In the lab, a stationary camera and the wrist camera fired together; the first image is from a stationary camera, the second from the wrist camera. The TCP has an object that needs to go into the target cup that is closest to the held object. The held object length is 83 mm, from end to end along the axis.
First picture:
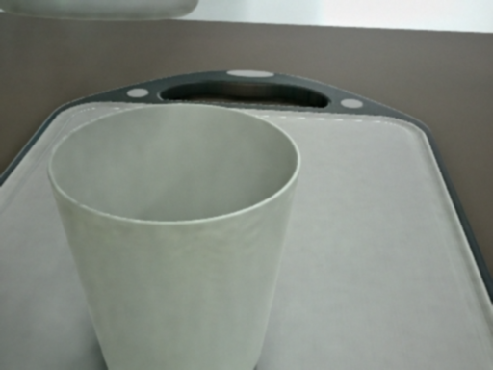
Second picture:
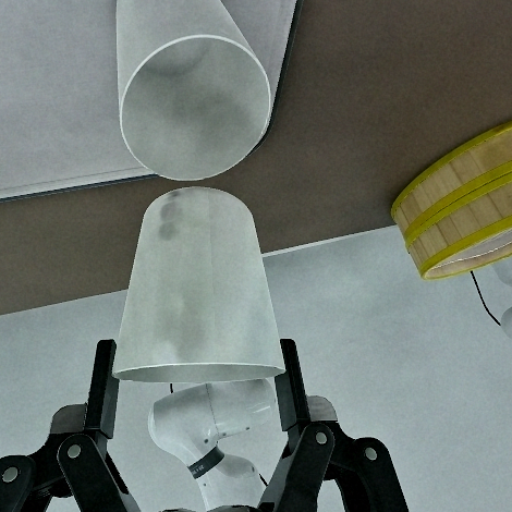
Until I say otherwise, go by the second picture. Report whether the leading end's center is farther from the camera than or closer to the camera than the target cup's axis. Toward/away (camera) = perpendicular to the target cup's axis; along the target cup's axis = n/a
Farther

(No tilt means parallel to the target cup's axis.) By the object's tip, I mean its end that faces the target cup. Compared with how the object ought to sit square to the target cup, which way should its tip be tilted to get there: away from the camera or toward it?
Toward it

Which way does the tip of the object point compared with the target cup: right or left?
Right

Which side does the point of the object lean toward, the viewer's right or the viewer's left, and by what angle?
The viewer's right, 12°
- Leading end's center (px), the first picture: [98, 14]
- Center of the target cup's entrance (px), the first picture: [176, 154]
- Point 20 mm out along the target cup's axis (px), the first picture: [173, 93]
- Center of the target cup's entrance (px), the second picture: [198, 124]
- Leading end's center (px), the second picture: [199, 219]
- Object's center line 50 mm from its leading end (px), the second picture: [199, 307]
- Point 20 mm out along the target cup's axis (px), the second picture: [207, 155]
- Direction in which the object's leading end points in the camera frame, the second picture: [-0.03, -0.95, 0.30]
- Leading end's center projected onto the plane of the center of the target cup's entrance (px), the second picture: [183, 161]
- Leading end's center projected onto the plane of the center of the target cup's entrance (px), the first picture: [112, 138]

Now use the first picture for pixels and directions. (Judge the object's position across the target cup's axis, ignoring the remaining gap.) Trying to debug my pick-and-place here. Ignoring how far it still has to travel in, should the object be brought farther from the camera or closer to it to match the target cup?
Closer

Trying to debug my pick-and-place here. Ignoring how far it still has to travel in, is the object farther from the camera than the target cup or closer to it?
Farther
